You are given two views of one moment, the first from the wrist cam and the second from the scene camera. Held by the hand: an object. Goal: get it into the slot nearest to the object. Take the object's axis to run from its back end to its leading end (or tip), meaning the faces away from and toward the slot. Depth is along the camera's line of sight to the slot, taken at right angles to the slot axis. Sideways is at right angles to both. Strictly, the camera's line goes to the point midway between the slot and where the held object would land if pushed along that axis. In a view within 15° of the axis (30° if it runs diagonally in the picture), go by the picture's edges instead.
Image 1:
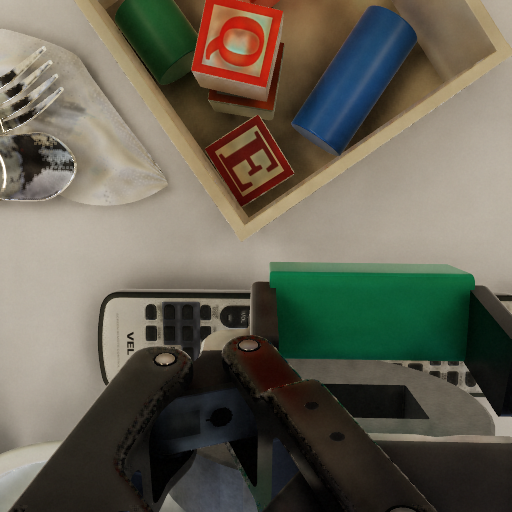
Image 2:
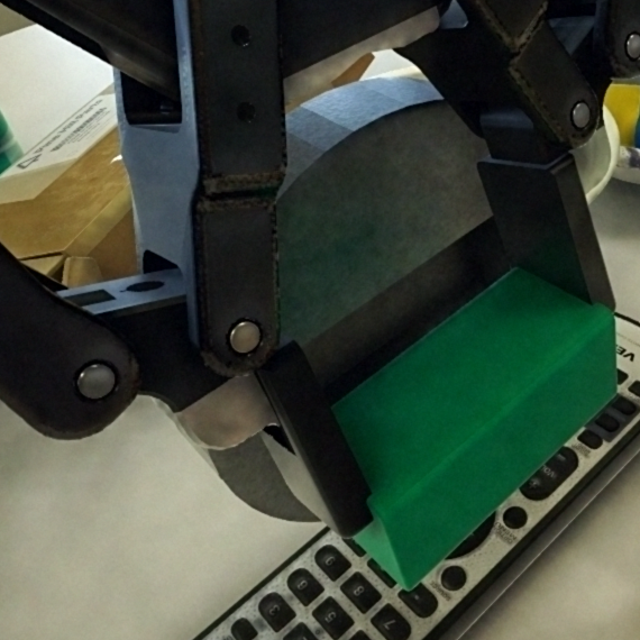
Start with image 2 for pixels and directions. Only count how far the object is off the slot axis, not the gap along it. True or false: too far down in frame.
True

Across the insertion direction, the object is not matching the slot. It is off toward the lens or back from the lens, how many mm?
Toward the lens, 9.7 mm.

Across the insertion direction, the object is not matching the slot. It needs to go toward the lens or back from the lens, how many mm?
Back from the lens, 9.7 mm.
